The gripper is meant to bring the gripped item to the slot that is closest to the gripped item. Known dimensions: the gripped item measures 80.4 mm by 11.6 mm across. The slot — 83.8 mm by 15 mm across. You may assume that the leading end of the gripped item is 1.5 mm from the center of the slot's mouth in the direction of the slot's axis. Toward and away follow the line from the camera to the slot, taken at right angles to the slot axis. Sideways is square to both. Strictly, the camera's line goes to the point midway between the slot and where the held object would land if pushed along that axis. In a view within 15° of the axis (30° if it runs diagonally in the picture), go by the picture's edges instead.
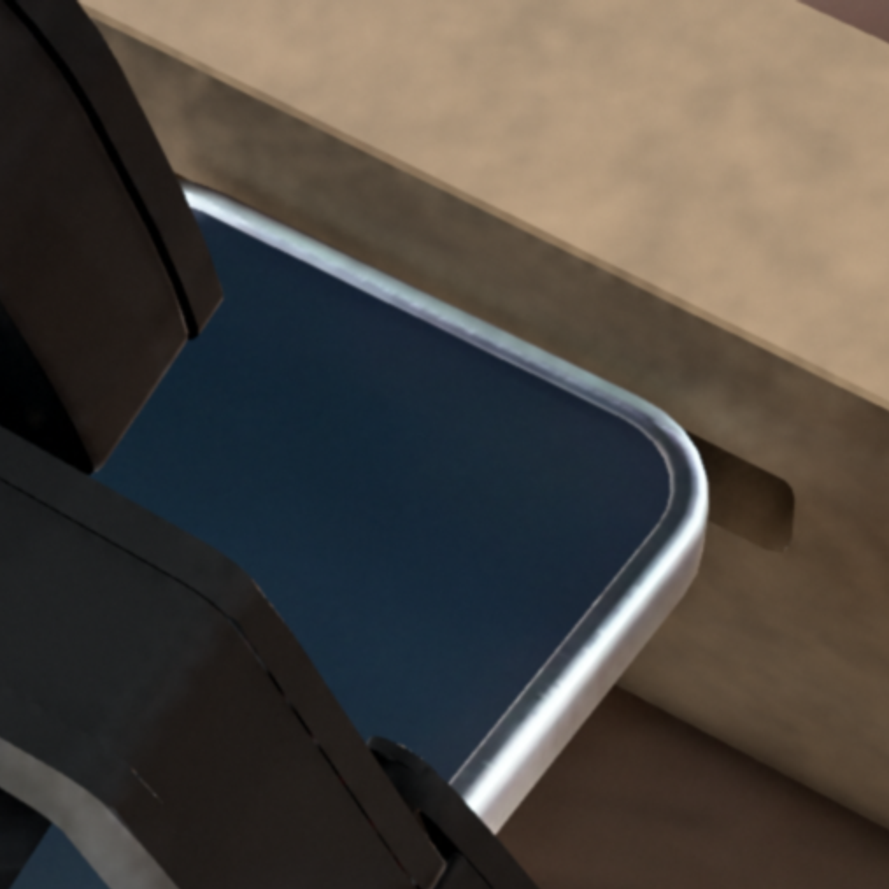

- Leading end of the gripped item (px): (427, 322)
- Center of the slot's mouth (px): (452, 351)
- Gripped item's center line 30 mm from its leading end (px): (264, 501)
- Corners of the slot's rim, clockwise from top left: (122, 145), (795, 485), (790, 562), (139, 229)
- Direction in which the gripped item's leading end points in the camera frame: [0.53, -0.65, 0.54]
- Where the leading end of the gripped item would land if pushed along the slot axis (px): (435, 311)
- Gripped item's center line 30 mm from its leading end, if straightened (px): (266, 529)
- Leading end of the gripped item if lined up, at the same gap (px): (444, 361)
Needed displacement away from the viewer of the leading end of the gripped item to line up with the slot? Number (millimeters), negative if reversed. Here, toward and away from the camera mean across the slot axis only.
5
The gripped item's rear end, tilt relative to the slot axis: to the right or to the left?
Left
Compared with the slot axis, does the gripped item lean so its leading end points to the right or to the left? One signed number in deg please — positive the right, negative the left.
4
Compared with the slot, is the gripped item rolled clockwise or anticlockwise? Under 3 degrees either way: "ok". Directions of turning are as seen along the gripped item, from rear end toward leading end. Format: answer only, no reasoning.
ok
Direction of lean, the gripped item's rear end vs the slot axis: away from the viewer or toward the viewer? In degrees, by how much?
Toward, 9 degrees
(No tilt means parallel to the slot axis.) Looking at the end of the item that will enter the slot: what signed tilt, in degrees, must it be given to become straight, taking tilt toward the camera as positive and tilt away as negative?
9°
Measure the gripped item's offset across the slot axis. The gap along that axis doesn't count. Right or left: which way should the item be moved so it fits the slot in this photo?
right
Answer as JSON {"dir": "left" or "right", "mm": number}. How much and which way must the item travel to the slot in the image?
{"dir": "right", "mm": 4}
